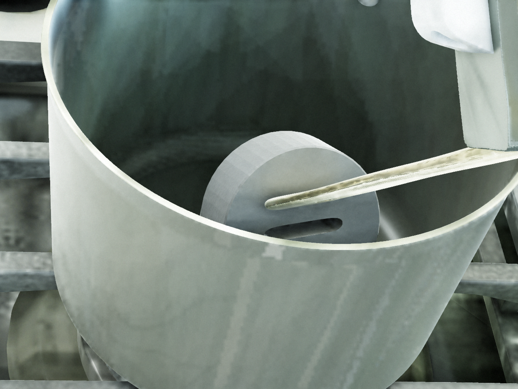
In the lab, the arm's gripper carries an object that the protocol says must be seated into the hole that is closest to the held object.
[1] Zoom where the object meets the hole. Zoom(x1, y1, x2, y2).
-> zoom(170, 69, 490, 389)
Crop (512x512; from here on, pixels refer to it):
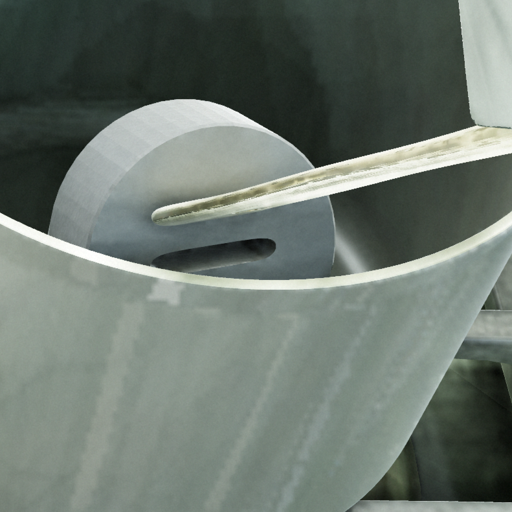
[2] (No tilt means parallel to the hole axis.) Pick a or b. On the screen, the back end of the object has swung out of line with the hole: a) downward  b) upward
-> b
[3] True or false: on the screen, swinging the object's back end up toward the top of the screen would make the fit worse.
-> True
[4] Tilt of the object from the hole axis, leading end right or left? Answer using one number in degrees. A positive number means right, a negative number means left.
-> -0.4
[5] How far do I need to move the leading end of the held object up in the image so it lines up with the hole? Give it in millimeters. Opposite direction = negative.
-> -12
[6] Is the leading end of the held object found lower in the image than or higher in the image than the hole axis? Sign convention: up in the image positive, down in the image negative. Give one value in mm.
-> 12
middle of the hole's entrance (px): x=213, y=256
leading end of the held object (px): x=208, y=209
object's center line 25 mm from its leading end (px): x=255, y=195
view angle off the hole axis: 29.2 deg
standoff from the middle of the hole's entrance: 3 mm
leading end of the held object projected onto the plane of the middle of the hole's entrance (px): x=202, y=205
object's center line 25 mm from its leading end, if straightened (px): x=257, y=242
